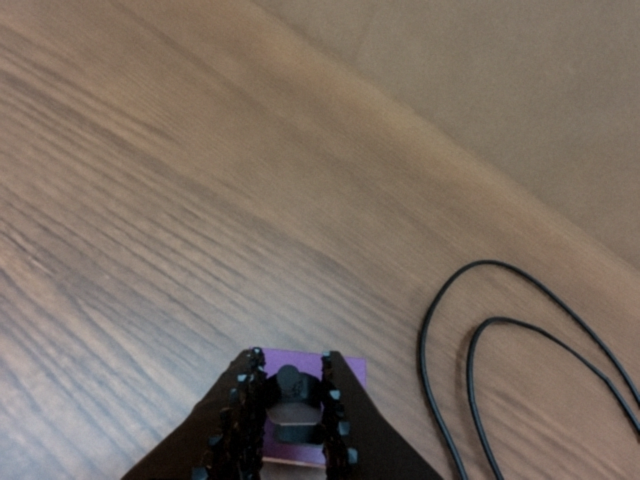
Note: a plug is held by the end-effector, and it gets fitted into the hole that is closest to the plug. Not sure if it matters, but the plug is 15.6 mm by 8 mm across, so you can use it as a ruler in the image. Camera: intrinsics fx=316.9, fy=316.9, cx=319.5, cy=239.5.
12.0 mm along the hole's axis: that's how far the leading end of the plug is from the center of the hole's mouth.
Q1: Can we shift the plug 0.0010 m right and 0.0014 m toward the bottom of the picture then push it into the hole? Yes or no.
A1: No. Swing the plug's rear end 3.4° toward the bottom of the picture, pivoting on its leading end. Turn it 6.5° clockwise, as seen from its rear end. Then make that move, and slide it straight in.
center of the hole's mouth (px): (302, 427)
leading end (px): (298, 417)
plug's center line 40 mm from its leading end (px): (288, 379)
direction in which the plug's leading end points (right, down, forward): [0.01, 0.65, 0.76]
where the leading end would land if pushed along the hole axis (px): (299, 422)
